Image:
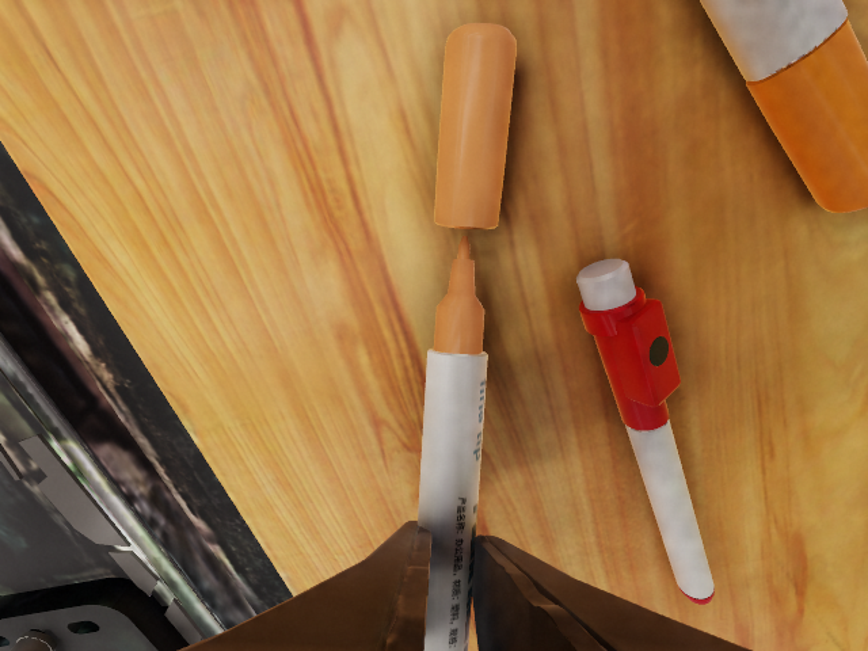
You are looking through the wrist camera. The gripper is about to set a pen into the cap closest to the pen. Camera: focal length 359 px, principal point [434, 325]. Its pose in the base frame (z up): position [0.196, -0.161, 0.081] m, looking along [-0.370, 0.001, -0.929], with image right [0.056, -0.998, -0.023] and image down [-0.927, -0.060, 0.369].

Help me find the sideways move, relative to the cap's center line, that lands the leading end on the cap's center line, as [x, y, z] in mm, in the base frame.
[0.0, 0.2, 2.2]
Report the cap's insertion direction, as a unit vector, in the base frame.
[1.00, 0.00, 0.00]
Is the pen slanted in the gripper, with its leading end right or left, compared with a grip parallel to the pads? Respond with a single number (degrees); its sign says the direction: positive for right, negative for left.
0
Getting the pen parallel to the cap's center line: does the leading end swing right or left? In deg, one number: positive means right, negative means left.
1
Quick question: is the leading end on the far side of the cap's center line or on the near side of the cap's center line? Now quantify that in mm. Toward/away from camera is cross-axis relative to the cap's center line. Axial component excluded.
Hard to tell from this view: probably between 7.0 mm to the near side and 4.0 mm to the far side. I'd look again from closer, or from another side.
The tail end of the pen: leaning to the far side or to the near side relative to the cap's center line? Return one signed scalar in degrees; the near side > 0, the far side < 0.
19
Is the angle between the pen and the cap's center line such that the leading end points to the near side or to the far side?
far side
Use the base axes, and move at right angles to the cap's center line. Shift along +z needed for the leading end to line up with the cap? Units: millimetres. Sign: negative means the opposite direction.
2.2
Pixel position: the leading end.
[464, 236]
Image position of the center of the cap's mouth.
[465, 225]
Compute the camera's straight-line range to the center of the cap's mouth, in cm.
7.5 cm
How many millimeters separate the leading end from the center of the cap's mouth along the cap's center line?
2.4 mm
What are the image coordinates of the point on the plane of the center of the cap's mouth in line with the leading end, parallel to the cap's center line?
[465, 224]
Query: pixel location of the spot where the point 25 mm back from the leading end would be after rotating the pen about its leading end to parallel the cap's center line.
[455, 345]
